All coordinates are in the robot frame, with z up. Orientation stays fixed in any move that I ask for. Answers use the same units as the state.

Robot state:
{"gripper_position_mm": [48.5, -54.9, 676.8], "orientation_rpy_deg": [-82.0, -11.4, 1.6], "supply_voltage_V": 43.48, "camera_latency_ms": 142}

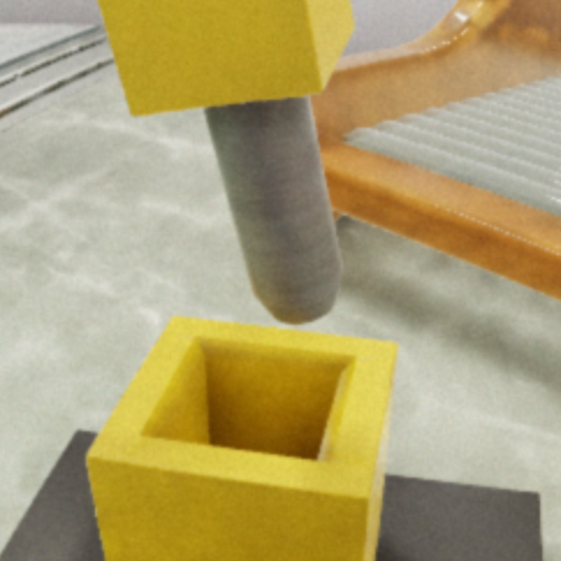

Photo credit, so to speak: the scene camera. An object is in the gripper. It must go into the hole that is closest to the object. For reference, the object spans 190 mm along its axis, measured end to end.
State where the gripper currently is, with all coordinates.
[48.5, -54.9, 676.8]

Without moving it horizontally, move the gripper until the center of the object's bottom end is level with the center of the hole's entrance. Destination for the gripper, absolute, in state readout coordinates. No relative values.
[48.5, -54.9, 664.9]

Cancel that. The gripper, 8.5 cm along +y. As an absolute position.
[48.5, 30.1, 676.8]
